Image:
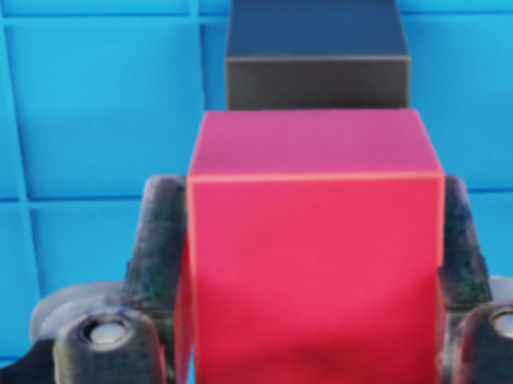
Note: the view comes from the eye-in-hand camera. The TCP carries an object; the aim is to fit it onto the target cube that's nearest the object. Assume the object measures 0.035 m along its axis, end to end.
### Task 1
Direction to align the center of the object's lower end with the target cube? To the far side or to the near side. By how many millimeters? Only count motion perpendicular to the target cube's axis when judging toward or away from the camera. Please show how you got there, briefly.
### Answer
Leading end at (312, 209), target cube at (318, 141)
Gap along the axis ≈ 29.6 mm
Pushed straight on, it lands at (308, 132)
Its miss has a component of 9.1 px to the near side
Scale that way ≈ 4.66 px/mm
Offset = 9.1 / 4.66 = 2.0 mm
Answer: Far side, 2.0 mm

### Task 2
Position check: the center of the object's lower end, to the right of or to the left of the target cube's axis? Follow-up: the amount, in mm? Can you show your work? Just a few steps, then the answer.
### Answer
Leading end at (312, 209), target cube at (318, 141)
Gap along the axis ≈ 29.6 mm
Pushed straight on, it lands at (308, 132)
Its miss has a component of 8.7 px left
Scale that way ≈ 5.22 px/mm
Offset = 8.7 / 5.22 = 1.7 mm
Answer: Left, 1.7 mm

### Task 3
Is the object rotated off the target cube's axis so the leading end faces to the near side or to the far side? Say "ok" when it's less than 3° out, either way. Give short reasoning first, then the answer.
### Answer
Leading end at (312, 209)
30 mm back along its center line: (316, 279)
If it were straight, that would be at (316, 312)
The difference has a component of 31.0 px to the near side
At about 5.78 px/mm, that's 31.0 / 5.78 = 5.4 mm
Its rear end leans asin(5.4 / 30) = 10° that way, so its leading end points to the far side
Answer: Far side
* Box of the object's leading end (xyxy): [203, 108, 417, 307]
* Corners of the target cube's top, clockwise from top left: (221, 56), (412, 55), (406, 218), (229, 221)
